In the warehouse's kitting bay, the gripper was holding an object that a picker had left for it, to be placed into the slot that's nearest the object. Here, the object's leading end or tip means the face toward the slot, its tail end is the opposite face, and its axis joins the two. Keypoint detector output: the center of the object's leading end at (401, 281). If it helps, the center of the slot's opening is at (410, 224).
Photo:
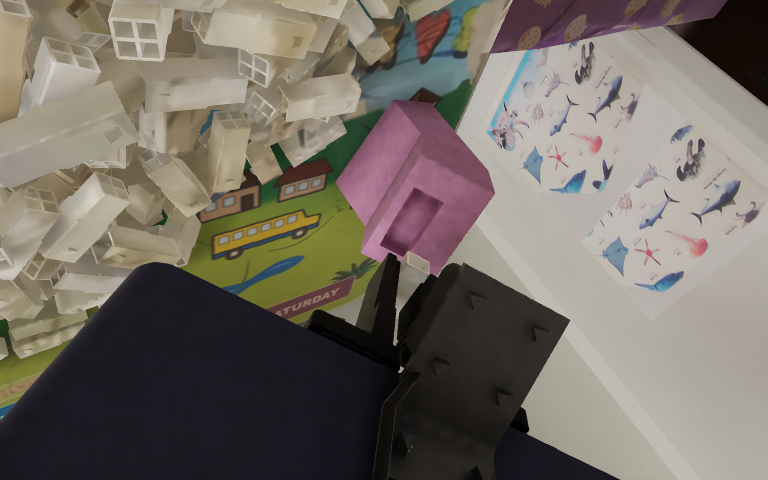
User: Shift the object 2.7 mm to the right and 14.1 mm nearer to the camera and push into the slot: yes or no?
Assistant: Yes. It's already straight, so go ahead.
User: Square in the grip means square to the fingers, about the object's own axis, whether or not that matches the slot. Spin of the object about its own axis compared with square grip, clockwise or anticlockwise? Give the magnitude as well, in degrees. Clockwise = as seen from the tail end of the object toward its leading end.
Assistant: 0°
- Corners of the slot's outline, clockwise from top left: (414, 187), (443, 202), (406, 258), (378, 244)
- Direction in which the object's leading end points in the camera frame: [0.07, -0.47, 0.88]
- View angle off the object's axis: 32°
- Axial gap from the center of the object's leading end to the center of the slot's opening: 20.7 mm
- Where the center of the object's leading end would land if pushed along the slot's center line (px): (402, 253)
